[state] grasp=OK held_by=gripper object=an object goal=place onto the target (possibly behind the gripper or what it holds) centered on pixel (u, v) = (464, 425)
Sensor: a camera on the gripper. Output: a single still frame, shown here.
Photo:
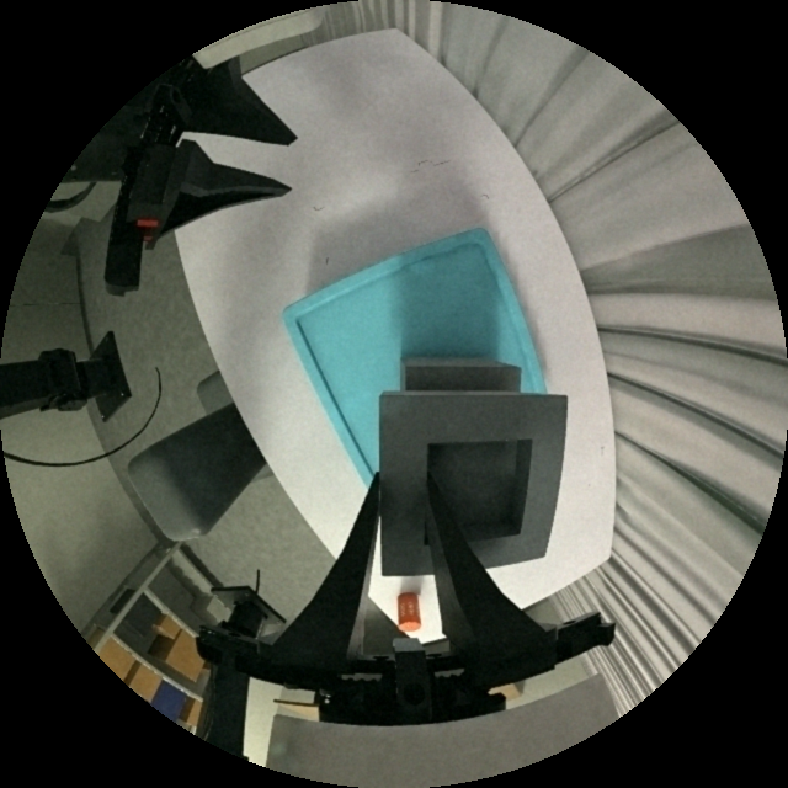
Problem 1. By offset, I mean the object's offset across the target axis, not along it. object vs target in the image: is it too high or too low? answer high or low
low

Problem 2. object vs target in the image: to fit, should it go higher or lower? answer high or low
high

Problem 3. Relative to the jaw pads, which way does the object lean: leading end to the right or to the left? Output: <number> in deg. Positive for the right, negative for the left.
0

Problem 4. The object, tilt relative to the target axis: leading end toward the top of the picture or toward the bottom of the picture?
Down
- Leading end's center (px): (444, 452)
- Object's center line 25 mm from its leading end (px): (452, 462)
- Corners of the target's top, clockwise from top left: (404, 366), (522, 366), (510, 473), (404, 481)
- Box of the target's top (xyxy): [404, 366, 522, 481]
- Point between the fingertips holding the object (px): (402, 477)
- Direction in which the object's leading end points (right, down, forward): [-0.02, -0.03, 1.00]
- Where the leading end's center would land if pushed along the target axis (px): (441, 446)
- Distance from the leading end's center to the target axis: 23.5 mm
